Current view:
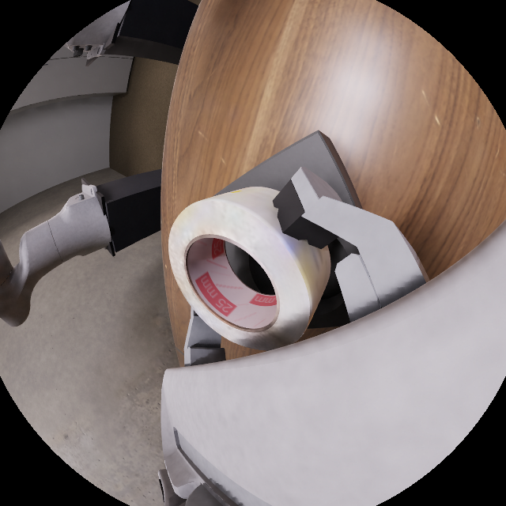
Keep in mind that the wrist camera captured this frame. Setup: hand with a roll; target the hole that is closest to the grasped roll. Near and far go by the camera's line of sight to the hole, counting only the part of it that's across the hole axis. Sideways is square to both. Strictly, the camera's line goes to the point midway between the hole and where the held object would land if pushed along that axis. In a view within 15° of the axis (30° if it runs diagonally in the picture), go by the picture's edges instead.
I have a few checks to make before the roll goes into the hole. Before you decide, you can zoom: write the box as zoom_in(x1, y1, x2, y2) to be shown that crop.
zoom_in(120, 50, 420, 350)
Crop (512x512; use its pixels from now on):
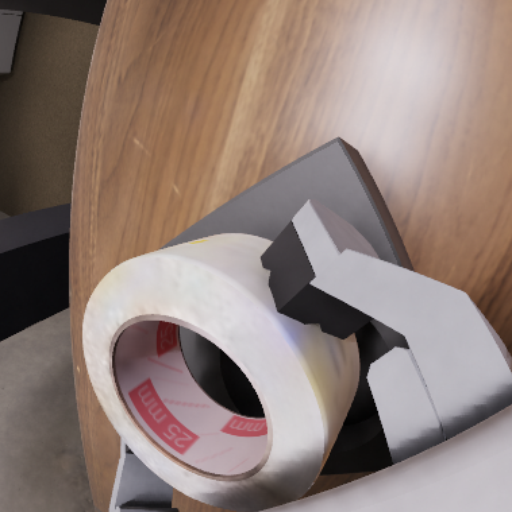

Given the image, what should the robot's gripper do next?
Shift the roll 20.4 mm right and 12.5 mm away from the camera. Then push it straight in.

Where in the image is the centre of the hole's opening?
(300,381)

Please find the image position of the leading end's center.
(240,353)

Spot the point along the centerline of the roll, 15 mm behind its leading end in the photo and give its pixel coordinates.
(210,379)

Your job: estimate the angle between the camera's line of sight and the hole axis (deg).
38

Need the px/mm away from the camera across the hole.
2.2

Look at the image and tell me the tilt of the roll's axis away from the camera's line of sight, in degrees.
40

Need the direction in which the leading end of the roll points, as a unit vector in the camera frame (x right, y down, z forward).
[0.52, -0.41, 0.75]

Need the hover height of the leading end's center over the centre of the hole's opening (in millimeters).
23.8

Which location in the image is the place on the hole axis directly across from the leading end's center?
(274,421)

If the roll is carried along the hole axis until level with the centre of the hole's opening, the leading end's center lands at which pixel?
(273,322)
